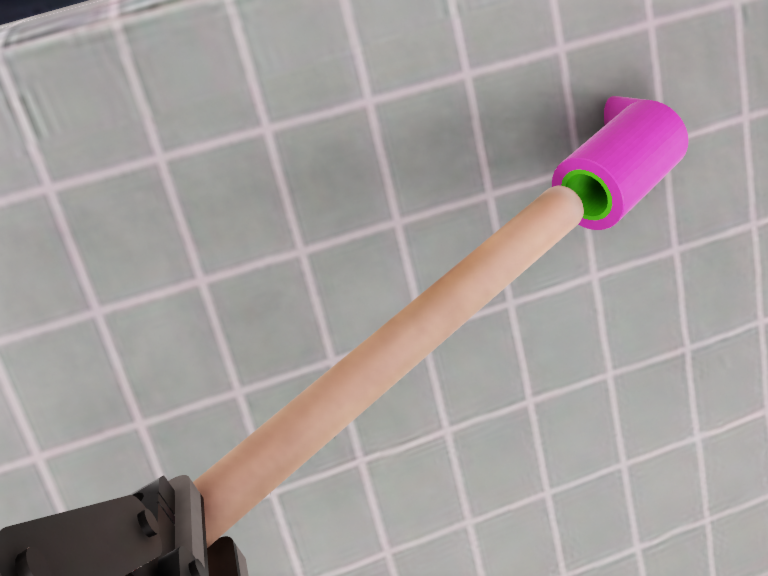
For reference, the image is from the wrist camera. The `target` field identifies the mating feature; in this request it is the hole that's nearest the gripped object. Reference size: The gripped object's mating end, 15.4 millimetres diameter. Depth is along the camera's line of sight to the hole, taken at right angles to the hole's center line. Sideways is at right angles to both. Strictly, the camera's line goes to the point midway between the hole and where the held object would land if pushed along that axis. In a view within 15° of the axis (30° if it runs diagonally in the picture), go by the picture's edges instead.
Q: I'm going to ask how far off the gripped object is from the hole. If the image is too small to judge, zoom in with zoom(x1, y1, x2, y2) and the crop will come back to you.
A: zoom(470, 130, 660, 320)
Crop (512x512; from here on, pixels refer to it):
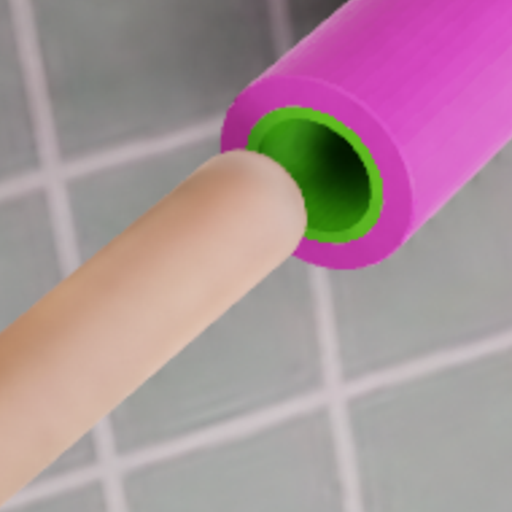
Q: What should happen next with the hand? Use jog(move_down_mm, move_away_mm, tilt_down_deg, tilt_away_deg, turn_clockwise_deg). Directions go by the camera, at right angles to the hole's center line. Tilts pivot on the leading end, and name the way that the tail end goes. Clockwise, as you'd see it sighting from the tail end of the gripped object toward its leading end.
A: jog(2.4, -0.2, 1, -6, 0)
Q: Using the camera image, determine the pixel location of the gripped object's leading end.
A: (268, 190)
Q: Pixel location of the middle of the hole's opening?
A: (313, 176)
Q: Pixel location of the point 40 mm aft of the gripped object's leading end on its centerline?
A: (57, 370)
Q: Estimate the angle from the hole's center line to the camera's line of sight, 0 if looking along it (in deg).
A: 44°
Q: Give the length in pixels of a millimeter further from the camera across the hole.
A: 5.9
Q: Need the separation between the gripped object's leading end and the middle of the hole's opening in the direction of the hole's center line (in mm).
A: 7.1 mm
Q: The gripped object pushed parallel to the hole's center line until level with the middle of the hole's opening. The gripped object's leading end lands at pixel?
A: (299, 162)
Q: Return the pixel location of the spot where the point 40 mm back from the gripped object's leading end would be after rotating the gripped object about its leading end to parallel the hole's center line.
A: (78, 362)
